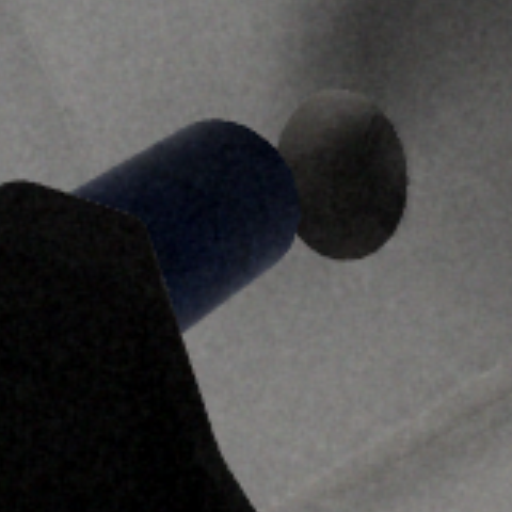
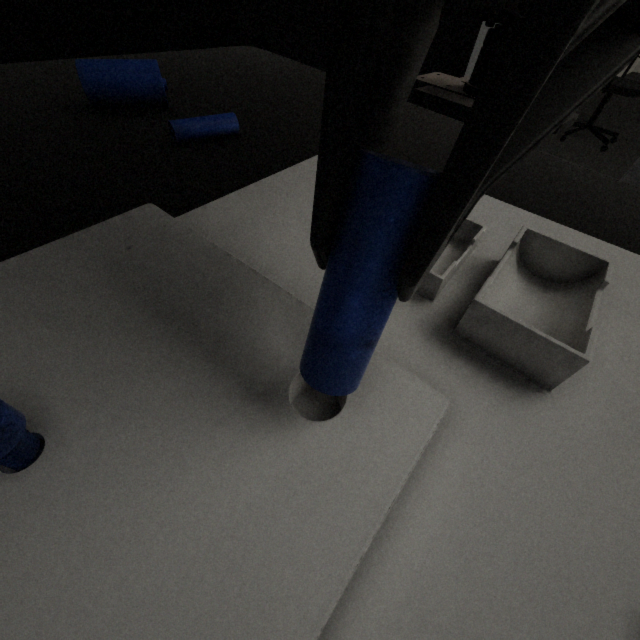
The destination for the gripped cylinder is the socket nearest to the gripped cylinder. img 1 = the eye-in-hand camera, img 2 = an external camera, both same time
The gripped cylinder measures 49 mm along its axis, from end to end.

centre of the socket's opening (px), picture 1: (338, 175)
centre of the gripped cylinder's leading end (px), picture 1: (227, 196)
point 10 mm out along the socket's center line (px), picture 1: (271, 181)
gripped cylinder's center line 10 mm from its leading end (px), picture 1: (173, 231)
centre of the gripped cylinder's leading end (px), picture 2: (329, 373)
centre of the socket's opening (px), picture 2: (318, 392)
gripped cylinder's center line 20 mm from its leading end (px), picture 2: (352, 306)
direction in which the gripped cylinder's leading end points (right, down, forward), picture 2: [-0.23, 0.81, 0.54]
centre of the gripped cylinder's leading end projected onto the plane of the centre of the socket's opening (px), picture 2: (324, 397)
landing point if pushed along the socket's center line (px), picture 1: (322, 187)

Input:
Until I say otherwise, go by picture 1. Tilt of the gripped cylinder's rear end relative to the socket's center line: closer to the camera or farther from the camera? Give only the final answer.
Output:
closer

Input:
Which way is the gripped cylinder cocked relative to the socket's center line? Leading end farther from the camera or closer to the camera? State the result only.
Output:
farther

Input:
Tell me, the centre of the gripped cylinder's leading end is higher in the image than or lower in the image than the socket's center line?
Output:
lower

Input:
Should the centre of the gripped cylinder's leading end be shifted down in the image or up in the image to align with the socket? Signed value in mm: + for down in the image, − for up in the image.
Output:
-1.0

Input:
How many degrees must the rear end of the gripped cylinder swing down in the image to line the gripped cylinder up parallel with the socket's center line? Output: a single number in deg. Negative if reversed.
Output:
-15

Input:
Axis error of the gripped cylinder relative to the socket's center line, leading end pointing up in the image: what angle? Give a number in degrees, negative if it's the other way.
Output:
15

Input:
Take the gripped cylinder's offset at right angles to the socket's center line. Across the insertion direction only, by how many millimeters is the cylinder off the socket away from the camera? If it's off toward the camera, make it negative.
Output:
+2.2 mm

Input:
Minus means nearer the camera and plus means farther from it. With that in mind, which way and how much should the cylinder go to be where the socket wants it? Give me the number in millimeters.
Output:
-2.2 mm

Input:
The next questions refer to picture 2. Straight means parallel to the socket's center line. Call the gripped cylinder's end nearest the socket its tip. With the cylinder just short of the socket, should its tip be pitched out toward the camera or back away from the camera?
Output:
Back away from the camera

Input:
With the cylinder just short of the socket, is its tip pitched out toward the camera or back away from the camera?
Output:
Out toward the camera
